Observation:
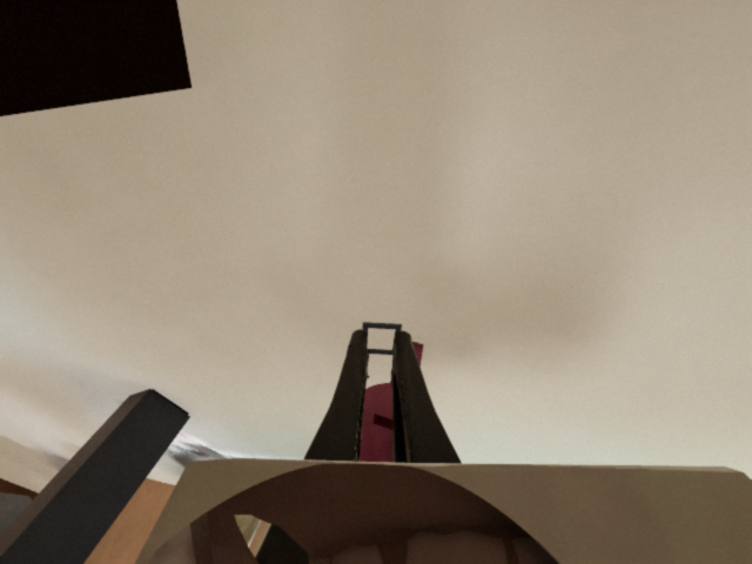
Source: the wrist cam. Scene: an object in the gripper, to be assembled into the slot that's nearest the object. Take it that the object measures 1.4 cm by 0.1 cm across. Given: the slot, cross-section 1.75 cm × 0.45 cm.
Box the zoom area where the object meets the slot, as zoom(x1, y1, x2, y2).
zoom(250, 270, 430, 450)
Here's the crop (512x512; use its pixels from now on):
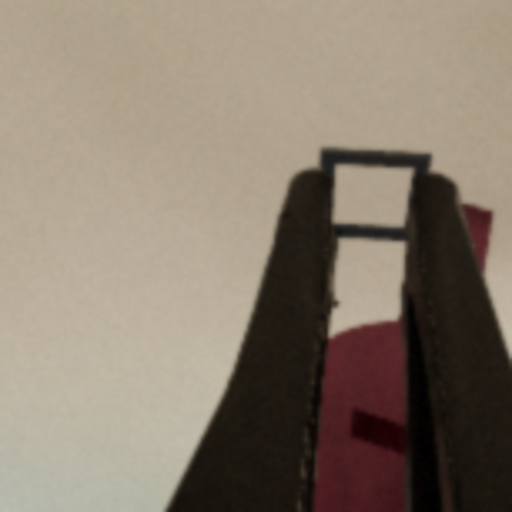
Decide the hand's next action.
Swing the object's tail end 6° further from the camera, pivoting on its leading end. Turn it 17° clockwise, as seen from its tail end. Shift the object 9.1 mm to the right and 10.3 mm nearer to the camera. Then guide it straight in.
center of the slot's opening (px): [402, 439]
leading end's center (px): [367, 236]
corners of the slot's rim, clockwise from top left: [353, 408], [460, 444], [454, 472], [344, 434]
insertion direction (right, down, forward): [-0.06, 0.77, 0.64]
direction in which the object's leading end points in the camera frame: [-0.05, 0.70, 0.71]
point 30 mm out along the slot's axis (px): [421, 330]
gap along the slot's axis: 35.0 mm
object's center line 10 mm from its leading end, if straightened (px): [372, 189]
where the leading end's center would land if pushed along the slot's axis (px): [354, 369]
